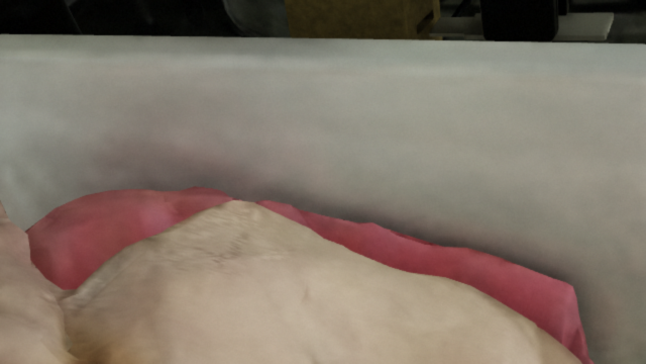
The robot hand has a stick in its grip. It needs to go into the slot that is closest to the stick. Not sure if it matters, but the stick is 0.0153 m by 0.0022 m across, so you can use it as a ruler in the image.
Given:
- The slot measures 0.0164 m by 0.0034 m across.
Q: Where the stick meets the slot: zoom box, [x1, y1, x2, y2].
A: [380, 0, 610, 230]
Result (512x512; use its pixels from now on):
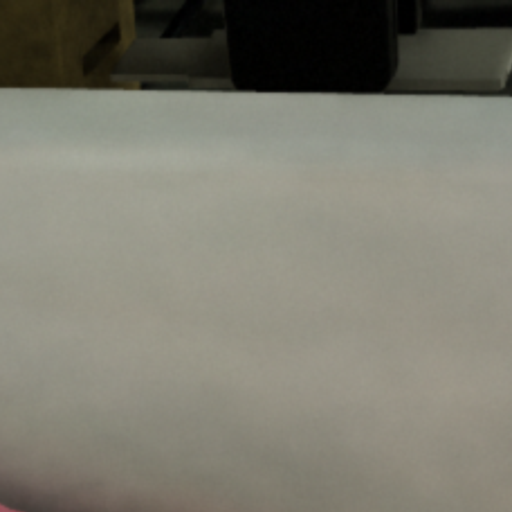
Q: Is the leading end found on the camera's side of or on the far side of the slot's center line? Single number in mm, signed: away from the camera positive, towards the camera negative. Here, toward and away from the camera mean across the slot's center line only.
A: 2.4
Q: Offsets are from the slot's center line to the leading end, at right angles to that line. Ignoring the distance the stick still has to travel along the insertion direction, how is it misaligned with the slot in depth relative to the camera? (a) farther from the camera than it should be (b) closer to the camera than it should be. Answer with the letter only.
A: a
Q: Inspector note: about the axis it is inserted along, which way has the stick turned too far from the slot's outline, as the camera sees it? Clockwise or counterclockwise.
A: counterclockwise
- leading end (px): [122, 59]
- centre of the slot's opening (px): [101, 48]
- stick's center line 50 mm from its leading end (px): [468, 60]
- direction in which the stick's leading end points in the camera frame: [-0.89, -0.08, 0.45]
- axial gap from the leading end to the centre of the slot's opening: 2.3 mm
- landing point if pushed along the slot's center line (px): [107, 59]
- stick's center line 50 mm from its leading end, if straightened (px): [468, 60]
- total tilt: 0°
